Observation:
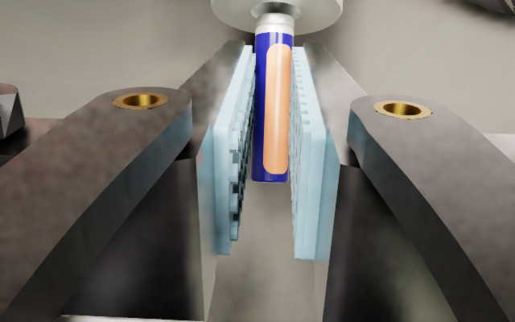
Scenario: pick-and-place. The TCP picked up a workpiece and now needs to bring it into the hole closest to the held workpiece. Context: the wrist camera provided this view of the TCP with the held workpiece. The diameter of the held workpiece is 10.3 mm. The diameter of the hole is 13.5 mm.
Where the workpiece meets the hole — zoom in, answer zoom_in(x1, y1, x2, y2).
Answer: zoom_in(150, 0, 360, 210)
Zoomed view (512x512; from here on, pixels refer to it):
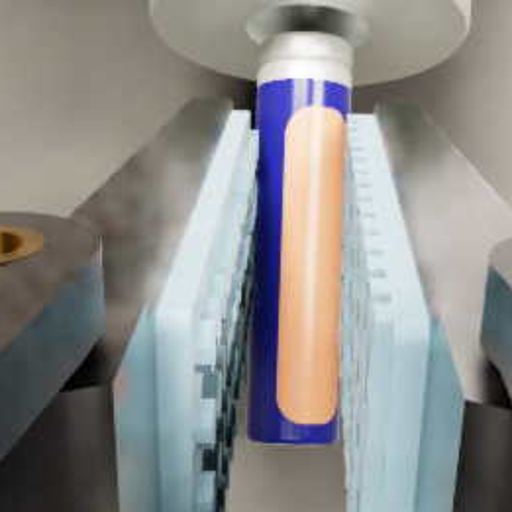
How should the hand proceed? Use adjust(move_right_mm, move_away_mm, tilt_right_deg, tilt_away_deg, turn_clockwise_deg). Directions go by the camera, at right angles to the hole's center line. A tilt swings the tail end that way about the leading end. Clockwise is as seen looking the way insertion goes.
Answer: adjust(0.2, 0.0, -1, -5, 0)
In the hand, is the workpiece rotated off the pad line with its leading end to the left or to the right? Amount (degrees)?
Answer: 0 deg
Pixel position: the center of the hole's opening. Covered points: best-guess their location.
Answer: (308, 31)
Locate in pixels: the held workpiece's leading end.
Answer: (305, 35)
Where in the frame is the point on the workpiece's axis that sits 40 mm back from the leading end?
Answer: (293, 402)
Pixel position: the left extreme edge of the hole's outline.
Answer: (246, 28)
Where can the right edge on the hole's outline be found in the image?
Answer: (370, 34)
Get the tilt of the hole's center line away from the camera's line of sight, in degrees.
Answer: 67 deg
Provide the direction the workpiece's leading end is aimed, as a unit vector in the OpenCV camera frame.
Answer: [0.03, -1.00, -0.03]
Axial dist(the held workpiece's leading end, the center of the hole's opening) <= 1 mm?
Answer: yes
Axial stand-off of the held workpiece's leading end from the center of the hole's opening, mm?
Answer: 0.5 mm
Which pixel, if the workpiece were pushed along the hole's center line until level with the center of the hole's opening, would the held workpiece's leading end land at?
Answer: (306, 31)
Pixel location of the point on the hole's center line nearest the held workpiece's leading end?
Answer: (307, 35)
